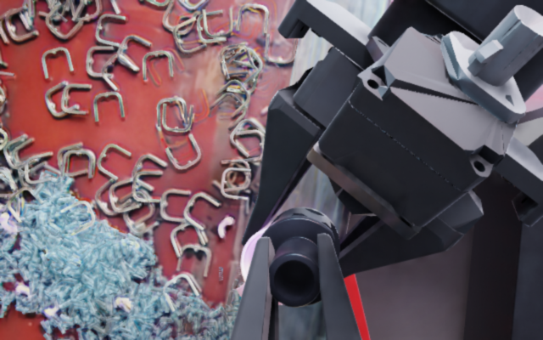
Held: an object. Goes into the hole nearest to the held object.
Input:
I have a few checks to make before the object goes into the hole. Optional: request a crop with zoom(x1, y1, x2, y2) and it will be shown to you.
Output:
zoom(210, 150, 400, 340)
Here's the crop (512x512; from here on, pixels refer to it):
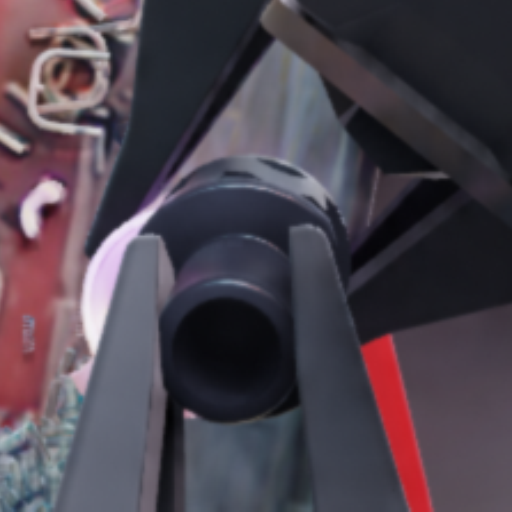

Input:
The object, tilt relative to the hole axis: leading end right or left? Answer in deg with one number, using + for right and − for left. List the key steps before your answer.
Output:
Leading end at [248, 253]
50 mm back along its center line: [228, 344]
If it were straight, that would be at [226, 317]
The difference has a component of 1.7 px right
At about 10.26 px/mm, that's 1.7 / 10.26 = 0.2 mm
Its rear end leans asin(0.2 / 50) = 0° that way
=> 0

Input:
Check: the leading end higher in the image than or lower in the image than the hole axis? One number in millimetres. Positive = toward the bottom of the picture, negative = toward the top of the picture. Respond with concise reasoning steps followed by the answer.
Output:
Leading end at [248, 253], hole at [185, 311]
Gap along the axis ≈ 10.5 mm
Pushed straight in, it lands at [252, 244]
Its miss has a component of 68.3 px toward the top of the picture
Scale that way ≈ 6.9 px/mm
Offset = 68.3 / 6.9 = 9.9 mm
=> -9.9

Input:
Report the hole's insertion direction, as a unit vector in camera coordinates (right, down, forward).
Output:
[0.11, 0.03, 0.99]

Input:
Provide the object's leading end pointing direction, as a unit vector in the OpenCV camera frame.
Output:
[0.11, -0.02, 0.99]

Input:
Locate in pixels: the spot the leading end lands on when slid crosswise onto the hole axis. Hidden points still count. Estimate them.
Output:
[178, 324]

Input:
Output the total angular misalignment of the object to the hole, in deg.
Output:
3
